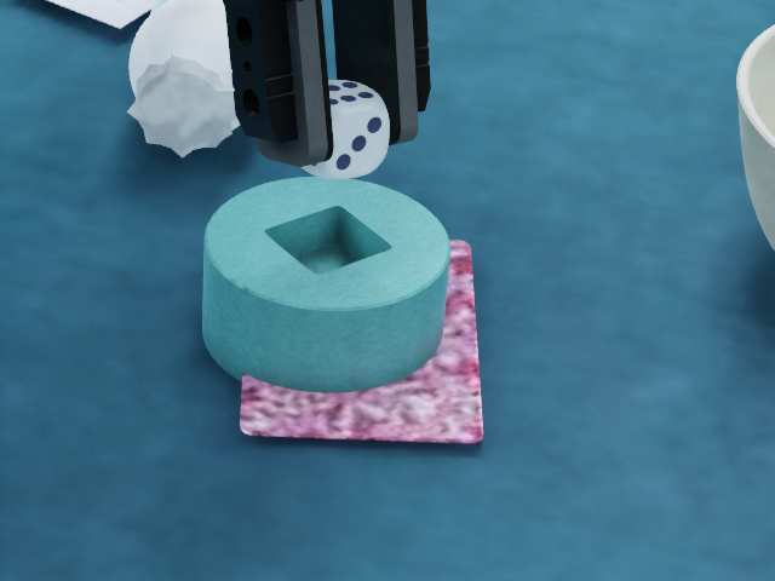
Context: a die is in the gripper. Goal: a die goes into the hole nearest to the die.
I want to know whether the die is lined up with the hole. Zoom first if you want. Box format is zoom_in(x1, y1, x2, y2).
zoom_in(190, 20, 460, 290)
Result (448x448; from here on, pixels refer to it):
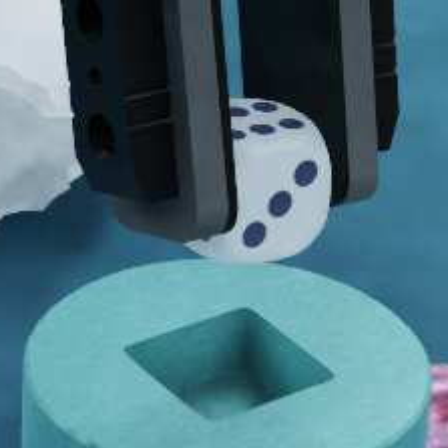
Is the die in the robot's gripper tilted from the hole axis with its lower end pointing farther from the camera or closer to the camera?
closer
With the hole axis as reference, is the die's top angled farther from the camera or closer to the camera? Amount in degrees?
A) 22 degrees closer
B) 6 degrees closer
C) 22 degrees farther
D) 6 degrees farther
D
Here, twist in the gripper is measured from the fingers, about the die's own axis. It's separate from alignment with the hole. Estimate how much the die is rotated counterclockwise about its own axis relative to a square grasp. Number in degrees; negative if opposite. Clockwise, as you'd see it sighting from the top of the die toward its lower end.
-2
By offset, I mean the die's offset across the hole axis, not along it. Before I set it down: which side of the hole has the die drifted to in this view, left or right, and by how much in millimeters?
Right, 0.9 millimeters
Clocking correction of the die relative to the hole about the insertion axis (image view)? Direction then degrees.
CCW 3 deg
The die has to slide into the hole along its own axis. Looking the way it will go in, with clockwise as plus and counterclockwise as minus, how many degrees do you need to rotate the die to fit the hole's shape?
-3°
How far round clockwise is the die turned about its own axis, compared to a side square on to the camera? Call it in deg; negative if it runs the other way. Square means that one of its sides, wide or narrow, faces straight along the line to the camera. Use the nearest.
-34
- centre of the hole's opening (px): (228, 363)
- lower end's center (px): (242, 240)
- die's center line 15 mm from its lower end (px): (246, 139)
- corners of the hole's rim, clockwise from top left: (117, 348), (247, 305), (339, 377), (208, 423)
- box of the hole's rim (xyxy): [117, 305, 339, 423]
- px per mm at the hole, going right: 7.1
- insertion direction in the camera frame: [-0.06, 0.83, 0.56]
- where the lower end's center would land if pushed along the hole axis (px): (235, 363)
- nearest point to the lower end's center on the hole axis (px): (235, 239)
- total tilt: 6 degrees
